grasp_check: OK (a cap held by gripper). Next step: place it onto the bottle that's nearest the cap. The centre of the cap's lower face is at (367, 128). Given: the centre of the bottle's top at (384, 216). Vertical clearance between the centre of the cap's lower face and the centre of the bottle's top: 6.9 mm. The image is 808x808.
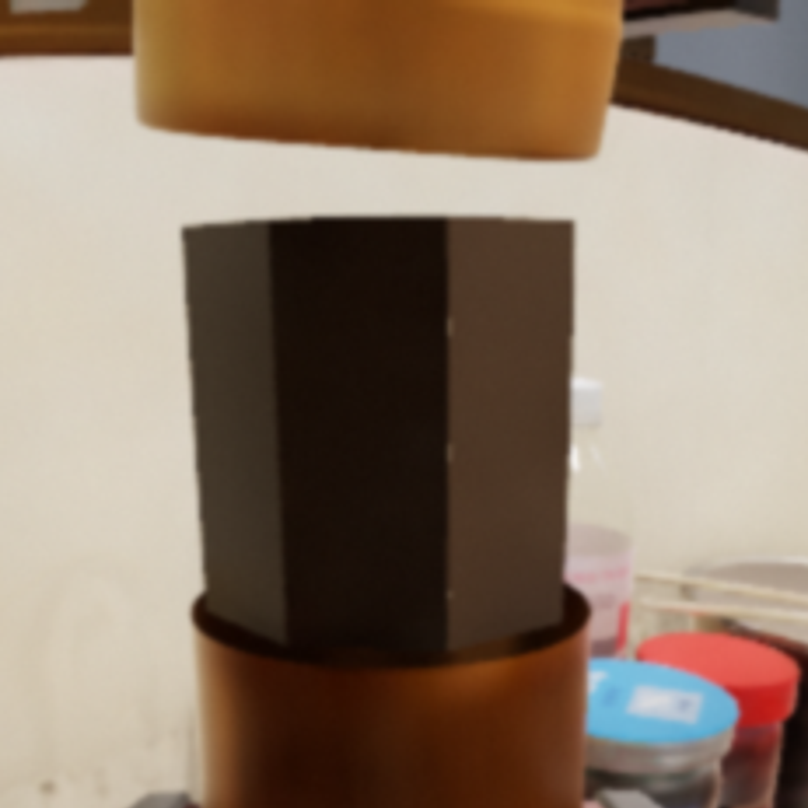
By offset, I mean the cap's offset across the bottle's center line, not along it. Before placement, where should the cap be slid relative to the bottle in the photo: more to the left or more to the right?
It should be slid more to the right.
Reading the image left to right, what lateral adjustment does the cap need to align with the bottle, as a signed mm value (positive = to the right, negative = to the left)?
+1 mm
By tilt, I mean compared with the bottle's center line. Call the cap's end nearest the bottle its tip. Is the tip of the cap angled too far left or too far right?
Too far left
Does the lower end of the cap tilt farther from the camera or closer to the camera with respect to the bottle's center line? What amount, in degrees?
Farther, 10.2°
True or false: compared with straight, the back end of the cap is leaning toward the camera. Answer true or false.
true
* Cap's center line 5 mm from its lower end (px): (373, 64)
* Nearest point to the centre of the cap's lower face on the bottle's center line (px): (382, 125)
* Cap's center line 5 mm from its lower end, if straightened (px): (366, 65)
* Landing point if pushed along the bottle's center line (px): (369, 217)
